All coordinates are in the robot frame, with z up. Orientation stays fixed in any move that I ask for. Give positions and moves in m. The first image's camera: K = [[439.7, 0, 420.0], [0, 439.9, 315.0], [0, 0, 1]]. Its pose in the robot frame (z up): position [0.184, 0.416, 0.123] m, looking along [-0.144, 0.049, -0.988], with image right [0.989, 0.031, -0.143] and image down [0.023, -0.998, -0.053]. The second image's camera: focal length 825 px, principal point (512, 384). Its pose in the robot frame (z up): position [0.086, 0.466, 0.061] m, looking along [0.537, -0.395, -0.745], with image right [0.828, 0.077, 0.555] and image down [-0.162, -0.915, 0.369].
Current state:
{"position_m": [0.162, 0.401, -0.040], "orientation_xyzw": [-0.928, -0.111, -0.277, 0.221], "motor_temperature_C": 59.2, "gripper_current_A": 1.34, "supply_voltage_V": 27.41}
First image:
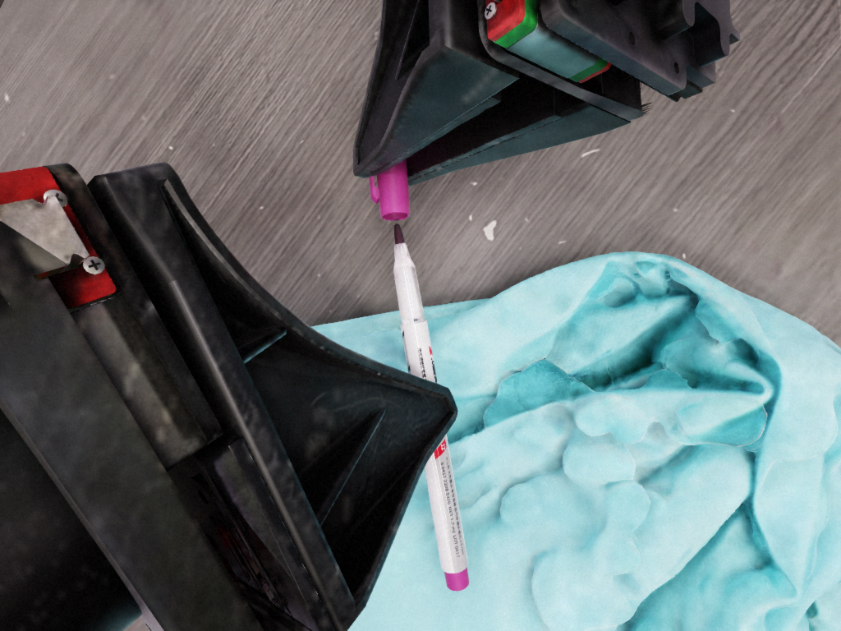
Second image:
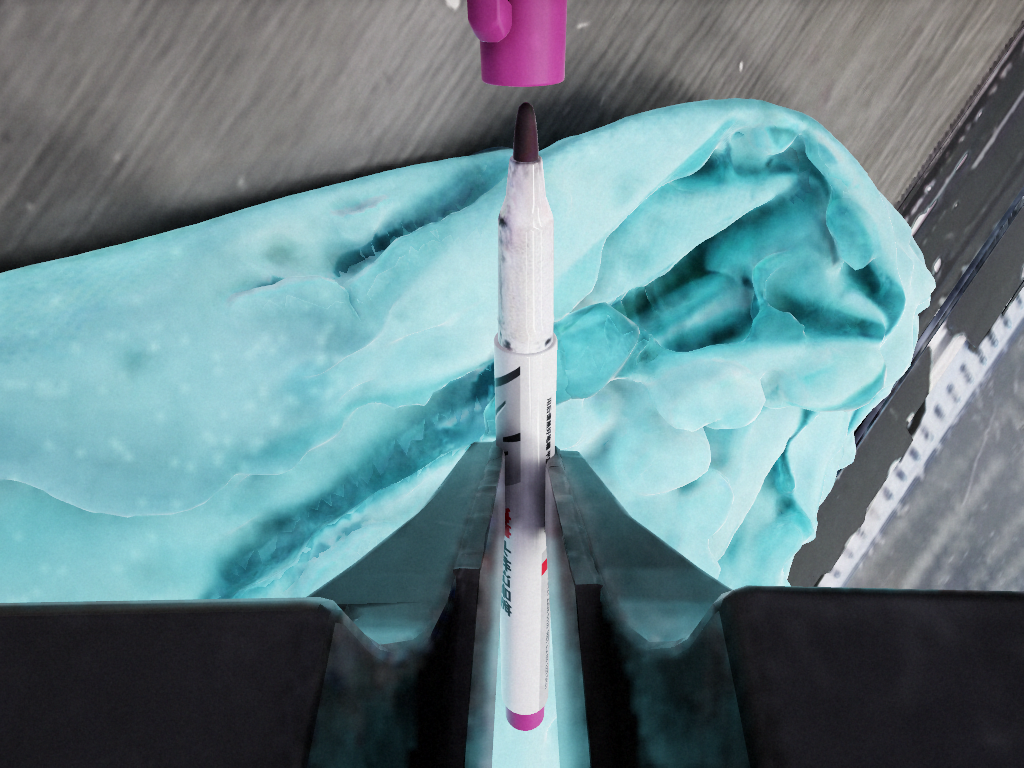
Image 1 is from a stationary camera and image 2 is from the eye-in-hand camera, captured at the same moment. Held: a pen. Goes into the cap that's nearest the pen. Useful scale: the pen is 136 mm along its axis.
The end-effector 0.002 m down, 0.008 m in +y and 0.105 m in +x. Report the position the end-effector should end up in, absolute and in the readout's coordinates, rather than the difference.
[0.267, 0.409, -0.042]
